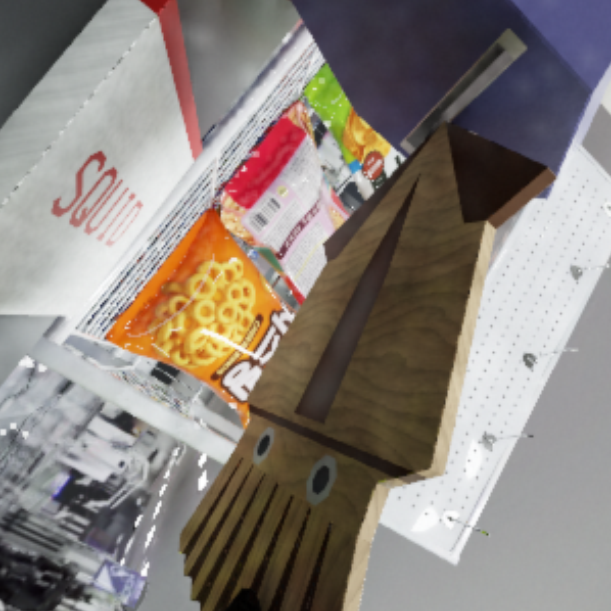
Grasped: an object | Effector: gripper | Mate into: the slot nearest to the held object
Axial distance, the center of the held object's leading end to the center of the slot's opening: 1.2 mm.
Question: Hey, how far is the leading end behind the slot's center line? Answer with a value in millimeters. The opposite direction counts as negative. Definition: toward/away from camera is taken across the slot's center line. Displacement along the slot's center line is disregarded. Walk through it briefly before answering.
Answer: Leading end at (449, 124), slot at (450, 106)
Gap along the axis ≈ 1.2 mm
Pushed straight in, it lands at (450, 122)
Its miss has a component of 11.7 px away from the viewer
Scale that way ≈ 1.78 px/mm
Offset = 11.7 / 1.78 = 6.6 mm
Final answer: 6.6
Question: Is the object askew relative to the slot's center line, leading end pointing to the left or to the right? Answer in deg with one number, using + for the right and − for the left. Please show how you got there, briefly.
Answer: Leading end at (449, 124)
50 mm back along its center line: (400, 230)
If it were straight, that would be at (382, 221)
The difference has a component of 19.5 px to the right
At about 2.7 px/mm, that's 19.5 / 2.7 = 7.2 mm
Its tail end leans asin(7.2 / 50) = 8° that way, so its leading end points to the left
Final answer: -8
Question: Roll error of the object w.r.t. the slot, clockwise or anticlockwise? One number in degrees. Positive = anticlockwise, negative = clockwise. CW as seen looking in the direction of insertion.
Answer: -12
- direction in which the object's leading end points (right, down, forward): [0.39, -0.89, 0.21]
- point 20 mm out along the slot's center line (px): (423, 145)
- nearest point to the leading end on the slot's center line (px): (448, 108)
